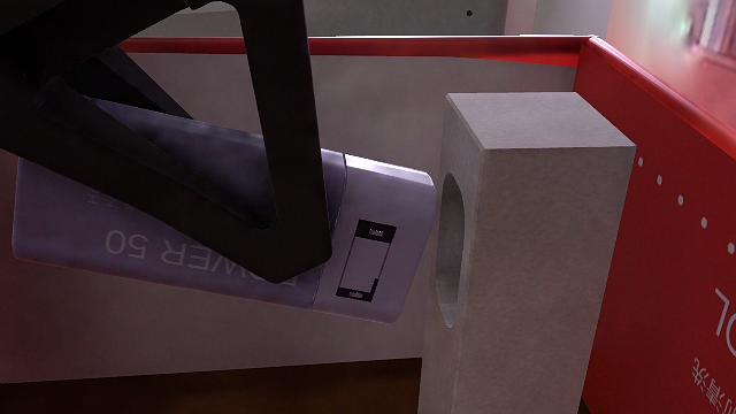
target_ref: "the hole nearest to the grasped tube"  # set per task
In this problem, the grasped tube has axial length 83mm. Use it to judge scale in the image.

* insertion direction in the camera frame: [0.99, -0.03, 0.13]
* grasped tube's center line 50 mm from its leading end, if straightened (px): (188, 257)
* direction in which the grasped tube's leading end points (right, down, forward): [0.96, 0.20, 0.21]
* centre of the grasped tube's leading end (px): (410, 249)
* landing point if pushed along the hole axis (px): (455, 247)
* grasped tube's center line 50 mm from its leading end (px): (191, 206)
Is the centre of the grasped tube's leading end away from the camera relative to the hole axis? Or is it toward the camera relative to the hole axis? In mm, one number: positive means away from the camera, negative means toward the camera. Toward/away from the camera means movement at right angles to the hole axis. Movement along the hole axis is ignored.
-6
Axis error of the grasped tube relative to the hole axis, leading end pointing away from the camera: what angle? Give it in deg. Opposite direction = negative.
6
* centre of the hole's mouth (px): (448, 251)
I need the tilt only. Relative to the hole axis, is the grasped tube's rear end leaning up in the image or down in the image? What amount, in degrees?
up, 13°
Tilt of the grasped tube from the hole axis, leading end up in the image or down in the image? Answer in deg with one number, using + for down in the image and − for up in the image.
13
